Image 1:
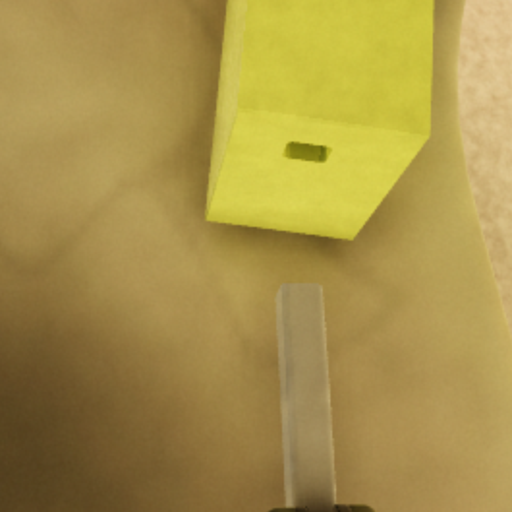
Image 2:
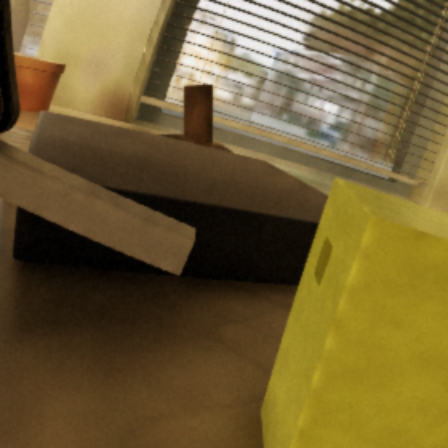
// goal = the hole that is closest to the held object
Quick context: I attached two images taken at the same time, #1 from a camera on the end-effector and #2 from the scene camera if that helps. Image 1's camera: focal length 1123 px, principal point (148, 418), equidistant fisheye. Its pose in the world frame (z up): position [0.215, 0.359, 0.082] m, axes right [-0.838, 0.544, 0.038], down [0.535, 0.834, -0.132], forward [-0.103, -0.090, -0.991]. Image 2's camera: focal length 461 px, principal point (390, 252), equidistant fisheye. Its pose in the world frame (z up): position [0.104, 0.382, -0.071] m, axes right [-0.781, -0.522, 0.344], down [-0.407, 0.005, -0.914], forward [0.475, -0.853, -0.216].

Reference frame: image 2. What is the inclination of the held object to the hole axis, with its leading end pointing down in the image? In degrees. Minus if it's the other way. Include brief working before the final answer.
Leading end at (187, 251)
30 mm back along its center line: (29, 181)
If it were straight, that would be at (30, 206)
The difference has a component of 23.7 px up in the image
At about 6.1 px/mm, that's 23.7 / 6.1 = 3.9 mm
Its tail end leans asin(3.9 / 30) = 7° that way, so its leading end points down in the image
So: 7
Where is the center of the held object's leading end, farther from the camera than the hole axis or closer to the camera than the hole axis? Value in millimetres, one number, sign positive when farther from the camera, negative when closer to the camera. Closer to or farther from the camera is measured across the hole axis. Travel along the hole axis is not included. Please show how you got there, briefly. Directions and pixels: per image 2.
Image 2: leading end at (187, 251), hole at (322, 260)
Image 1: leading end at (298, 291), hole at (307, 152)
Let g be the gap along the axis, d the offset away from image 2's camera, and s the offset downward in image 2
s ≈ 4.5 mm
In image 2 it looks 22.6 mm out along the axis: 0.97 g + 0.23 d - 0.01 s = 22.6
In image 1 it looks 0.4 mm across the axis (right is positive): -0.98 d + 0.17 s = 0.4
Solving: g = 23.3 mm, d = 0.4 mm
So: 0.4
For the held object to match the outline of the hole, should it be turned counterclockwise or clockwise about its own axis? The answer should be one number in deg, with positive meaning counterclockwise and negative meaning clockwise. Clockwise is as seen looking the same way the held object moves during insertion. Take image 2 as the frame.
2
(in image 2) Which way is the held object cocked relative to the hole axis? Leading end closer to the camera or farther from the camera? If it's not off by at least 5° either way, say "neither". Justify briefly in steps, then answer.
If it were straight, the held object would be seen about 93° from end-on
It's seen about 84° from end-on
Its tail end leans 93 - 84 = 9° closer to the camera, so its leading end points farther from the camera
So: Farther
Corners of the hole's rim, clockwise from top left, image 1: (288, 140), (334, 147), (325, 163), (281, 157)
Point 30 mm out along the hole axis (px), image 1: (292, 325)
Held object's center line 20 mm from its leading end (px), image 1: (305, 406)
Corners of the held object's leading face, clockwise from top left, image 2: (196, 226), (194, 241), (178, 278), (180, 260)
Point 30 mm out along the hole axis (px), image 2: (155, 215)
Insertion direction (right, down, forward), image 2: [0.90, 0.25, 0.36]
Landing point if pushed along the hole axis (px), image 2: (316, 285)
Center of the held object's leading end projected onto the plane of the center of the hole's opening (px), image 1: (308, 162)
